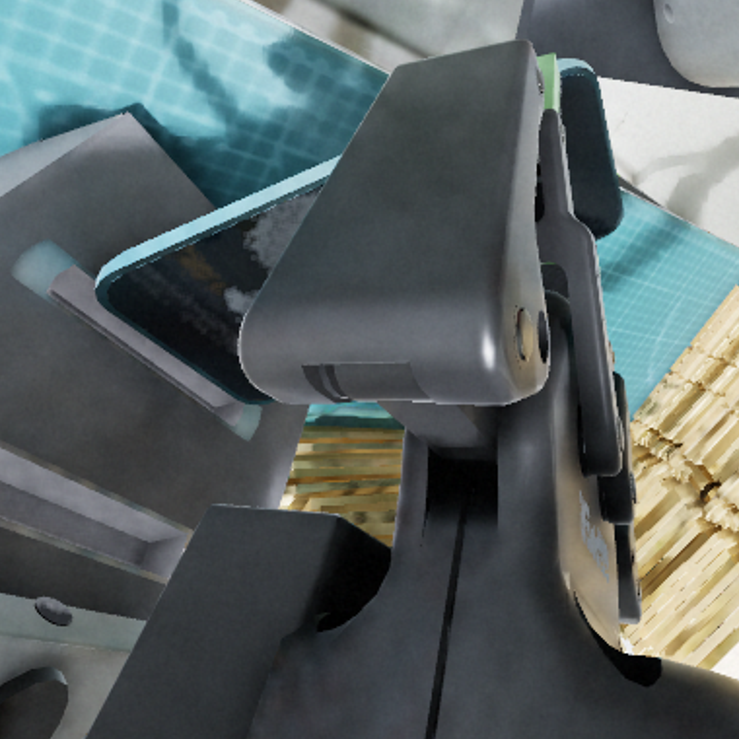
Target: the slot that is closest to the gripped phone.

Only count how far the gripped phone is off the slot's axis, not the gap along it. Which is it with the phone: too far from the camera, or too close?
Too far from the camera, 3.6 mm.

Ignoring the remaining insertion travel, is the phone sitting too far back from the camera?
Yes.
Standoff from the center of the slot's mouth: 2.4 mm
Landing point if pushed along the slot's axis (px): (173, 352)
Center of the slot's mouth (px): (163, 356)
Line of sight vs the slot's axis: 43 deg
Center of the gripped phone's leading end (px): (179, 350)
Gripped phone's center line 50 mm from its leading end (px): (319, 284)

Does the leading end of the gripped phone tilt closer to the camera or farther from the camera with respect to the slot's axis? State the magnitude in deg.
Closer, 9 deg

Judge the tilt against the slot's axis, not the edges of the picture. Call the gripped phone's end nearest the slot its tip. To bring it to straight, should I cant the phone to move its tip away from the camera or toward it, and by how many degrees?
Tip away from the camera, 9°

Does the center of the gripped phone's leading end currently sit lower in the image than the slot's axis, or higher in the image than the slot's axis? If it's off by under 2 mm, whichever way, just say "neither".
neither
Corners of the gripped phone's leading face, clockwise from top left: (100, 278), (247, 386), (243, 408), (85, 300)

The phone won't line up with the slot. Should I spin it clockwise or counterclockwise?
Spin it 2° clockwise.

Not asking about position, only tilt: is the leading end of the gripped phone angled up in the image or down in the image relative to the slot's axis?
Down

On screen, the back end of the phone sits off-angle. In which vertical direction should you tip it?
Down
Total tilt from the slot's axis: 14 deg
